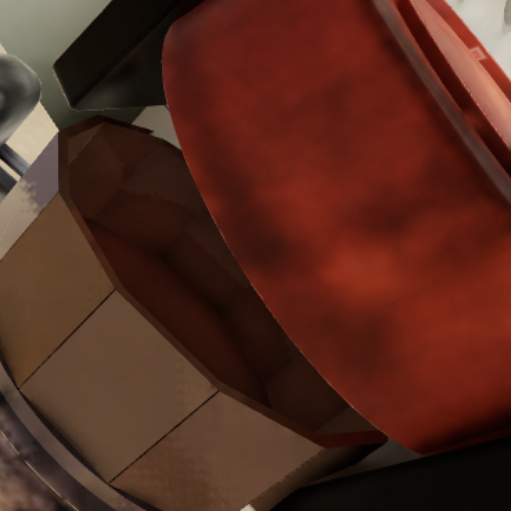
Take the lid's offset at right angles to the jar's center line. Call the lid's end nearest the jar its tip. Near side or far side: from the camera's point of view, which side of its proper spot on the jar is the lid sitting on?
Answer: Far side
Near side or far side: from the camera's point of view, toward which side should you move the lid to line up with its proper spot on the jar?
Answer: Near side
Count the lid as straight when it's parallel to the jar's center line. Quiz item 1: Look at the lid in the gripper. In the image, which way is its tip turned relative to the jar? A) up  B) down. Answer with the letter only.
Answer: A
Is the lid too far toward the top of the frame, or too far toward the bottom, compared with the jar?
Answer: Too far toward the bottom
